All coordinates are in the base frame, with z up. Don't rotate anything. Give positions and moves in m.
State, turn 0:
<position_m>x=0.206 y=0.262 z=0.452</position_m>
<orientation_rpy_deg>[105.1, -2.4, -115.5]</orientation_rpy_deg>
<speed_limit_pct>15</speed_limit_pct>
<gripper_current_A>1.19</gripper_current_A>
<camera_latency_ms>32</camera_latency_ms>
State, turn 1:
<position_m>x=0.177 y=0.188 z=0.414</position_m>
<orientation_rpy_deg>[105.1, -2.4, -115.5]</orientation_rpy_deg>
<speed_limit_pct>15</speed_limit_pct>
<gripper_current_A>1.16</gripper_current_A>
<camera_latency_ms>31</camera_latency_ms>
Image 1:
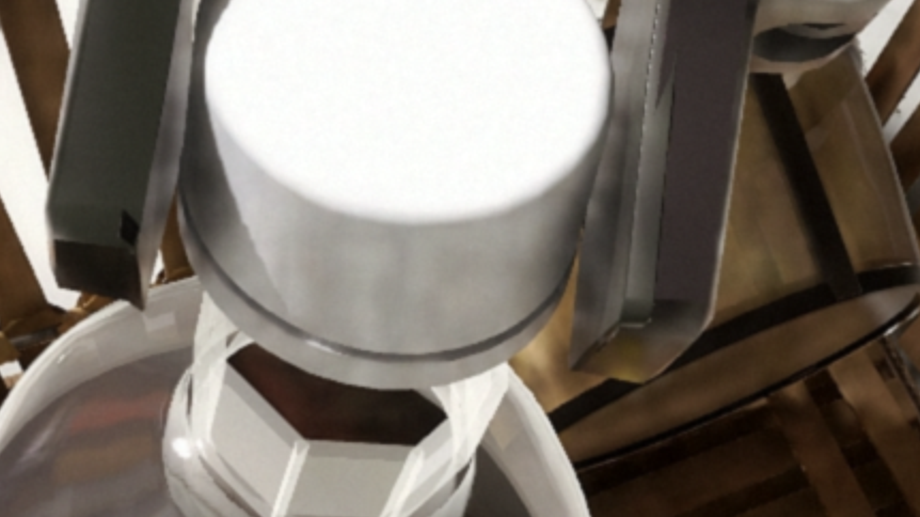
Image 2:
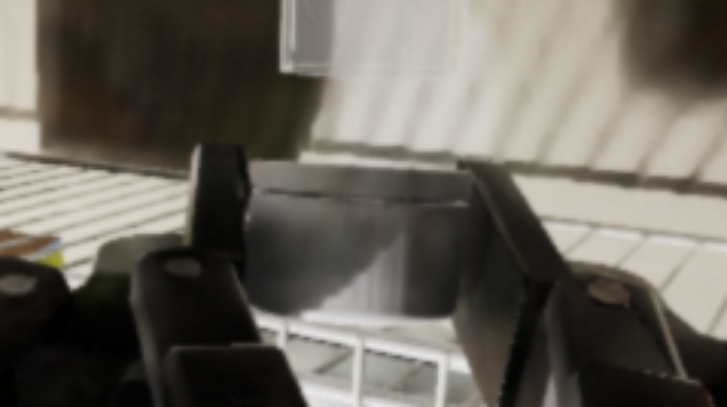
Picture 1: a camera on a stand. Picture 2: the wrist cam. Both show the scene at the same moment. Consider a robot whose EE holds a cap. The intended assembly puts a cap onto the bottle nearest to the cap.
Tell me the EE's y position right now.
0.188 m

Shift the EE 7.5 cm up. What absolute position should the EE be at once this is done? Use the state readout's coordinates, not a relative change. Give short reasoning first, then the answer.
Now at x=0.177 y=0.188 z=0.414
Move by x=0.000 y=0.000 z=0.075
x: 0.177 + 0.000 = 0.177
y: 0.188 + 0.000 = 0.188
z: 0.414 + 0.075 = 0.489
=> x=0.177 y=0.188 z=0.489

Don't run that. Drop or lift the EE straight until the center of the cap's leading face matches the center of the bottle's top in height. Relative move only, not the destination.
x=0.000 y=0.000 z=-0.013

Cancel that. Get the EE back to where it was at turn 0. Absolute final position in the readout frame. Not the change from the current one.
x=0.206 y=0.262 z=0.452
